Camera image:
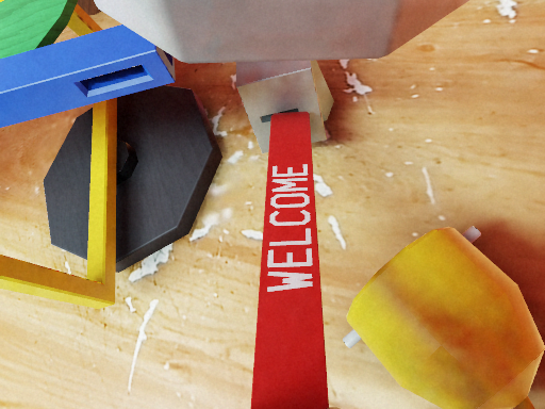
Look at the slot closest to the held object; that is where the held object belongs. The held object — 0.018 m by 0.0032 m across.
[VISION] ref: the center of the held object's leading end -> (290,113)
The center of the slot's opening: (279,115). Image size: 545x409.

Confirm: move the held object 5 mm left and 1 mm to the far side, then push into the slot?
Not yet. Swing the held object's tail end 3.5° right and 12.0° to the far side, pivoting on its leading end. Roll it 9.3° counterclockwise, as seen from its tail end. Then make that move, and guide it straight in.
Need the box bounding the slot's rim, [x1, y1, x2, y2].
[259, 107, 299, 123]
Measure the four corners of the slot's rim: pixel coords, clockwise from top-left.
(259,116), (297,107), (299,114), (261,123)
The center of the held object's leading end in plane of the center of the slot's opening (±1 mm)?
Yes
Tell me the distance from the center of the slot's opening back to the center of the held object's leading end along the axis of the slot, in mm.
1
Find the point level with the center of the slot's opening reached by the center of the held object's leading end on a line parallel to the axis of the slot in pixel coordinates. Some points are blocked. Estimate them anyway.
(290,112)
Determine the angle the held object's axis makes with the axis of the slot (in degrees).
12.5
